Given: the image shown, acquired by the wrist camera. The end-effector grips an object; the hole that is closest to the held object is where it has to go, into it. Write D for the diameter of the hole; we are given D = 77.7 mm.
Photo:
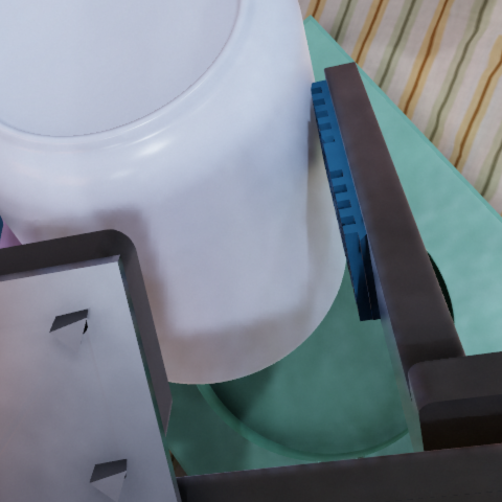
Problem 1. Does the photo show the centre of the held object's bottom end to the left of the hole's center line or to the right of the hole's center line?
left
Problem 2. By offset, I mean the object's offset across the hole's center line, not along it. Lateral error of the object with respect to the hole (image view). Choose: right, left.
Left
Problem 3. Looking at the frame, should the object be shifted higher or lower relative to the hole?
Lower
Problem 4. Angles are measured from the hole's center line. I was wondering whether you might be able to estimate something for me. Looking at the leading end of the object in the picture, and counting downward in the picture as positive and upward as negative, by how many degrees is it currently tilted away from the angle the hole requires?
+25°
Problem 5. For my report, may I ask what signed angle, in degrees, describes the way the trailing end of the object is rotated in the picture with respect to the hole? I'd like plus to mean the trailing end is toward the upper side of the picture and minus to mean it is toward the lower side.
+25°
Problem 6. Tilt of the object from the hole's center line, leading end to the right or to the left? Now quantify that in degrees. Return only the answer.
left, 1 degree
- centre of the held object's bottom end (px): (201, 250)
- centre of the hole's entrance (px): (309, 324)
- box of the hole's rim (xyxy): [180, 191, 454, 461]
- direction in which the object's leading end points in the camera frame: [0.34, 0.52, 0.78]
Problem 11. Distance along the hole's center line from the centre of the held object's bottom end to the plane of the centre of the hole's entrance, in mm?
Can't tell exactly from nearly end-on: roughly 9 to 38 mm. A look from the side would help.
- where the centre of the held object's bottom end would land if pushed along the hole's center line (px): (228, 255)
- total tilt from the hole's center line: 25 degrees
